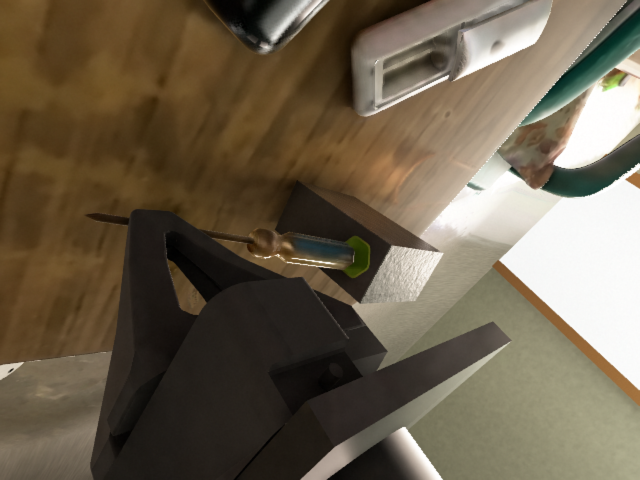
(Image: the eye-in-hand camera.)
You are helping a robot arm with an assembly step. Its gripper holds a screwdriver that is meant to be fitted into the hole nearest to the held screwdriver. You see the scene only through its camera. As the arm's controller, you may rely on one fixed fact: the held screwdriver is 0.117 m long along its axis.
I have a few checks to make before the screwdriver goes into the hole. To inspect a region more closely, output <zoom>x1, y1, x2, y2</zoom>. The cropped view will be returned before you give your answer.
<zoom>270, 190, 390, 310</zoom>
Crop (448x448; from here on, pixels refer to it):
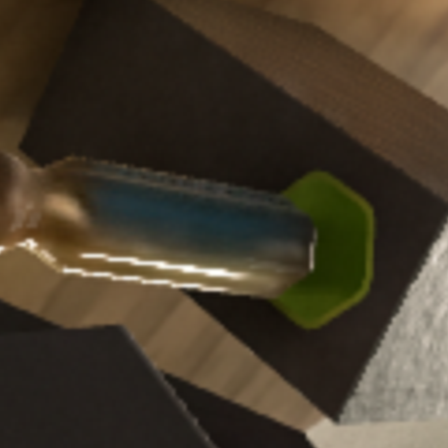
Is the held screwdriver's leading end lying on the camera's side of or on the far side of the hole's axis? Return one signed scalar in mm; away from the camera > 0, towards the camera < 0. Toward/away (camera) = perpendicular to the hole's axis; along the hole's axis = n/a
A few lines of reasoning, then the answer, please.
Leading end at (294, 248), hole at (313, 249)
Gap along the axis ≈ 2.2 mm
Pushed straight in, it lands at (303, 249)
Its miss has a component of 9.9 px away from the camera
Scale that way ≈ 5.95 px/mm
Offset = 9.9 / 5.95 = 1.7 mm
So: 1.7
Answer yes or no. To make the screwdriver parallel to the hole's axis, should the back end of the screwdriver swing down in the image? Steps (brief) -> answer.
Leading end at (294, 248)
30 mm back along its center line: (118, 222)
If it were straight, that would be at (141, 234)
The difference has a component of 10.0 px up in the image
At about 8.33 px/mm, that's 10.0 / 8.33 = 1.2 mm
Its back end leans asin(1.2 / 30) = 2° that way, so its leading end points down in the image
So: yes
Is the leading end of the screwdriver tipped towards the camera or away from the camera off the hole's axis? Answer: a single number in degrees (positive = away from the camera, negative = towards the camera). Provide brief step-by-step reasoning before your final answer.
Leading end at (294, 248)
30 mm back along its center line: (118, 222)
If it were straight, that would be at (141, 234)
The difference has a component of 25.1 px away from the camera
At about 6.0 px/mm, that's 25.1 / 6.0 = 4.2 mm
Its back end leans asin(4.2 / 30) = 8° that way, so its leading end points towards the camera
So: -8
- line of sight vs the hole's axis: 37°
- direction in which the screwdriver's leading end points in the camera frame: [0.75, 0.14, 0.64]
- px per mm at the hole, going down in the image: 7.4
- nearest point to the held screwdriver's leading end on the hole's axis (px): (304, 248)
